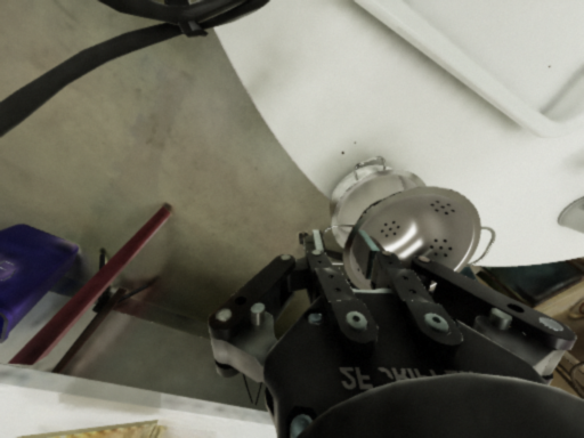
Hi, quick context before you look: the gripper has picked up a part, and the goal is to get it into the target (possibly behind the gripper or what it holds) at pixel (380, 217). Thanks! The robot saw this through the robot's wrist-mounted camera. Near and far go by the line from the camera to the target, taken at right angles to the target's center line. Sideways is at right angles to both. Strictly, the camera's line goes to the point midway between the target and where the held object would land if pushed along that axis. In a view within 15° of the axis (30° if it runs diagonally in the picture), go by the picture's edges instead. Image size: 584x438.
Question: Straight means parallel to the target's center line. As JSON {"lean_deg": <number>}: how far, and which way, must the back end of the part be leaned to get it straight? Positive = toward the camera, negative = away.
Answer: {"lean_deg": -6}

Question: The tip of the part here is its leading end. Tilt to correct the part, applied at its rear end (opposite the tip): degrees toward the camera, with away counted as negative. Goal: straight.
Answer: -6°

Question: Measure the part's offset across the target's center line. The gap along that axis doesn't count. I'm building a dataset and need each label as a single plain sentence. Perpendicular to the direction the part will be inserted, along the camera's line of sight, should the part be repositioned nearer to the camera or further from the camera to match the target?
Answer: It should be repositioned further from the camera.
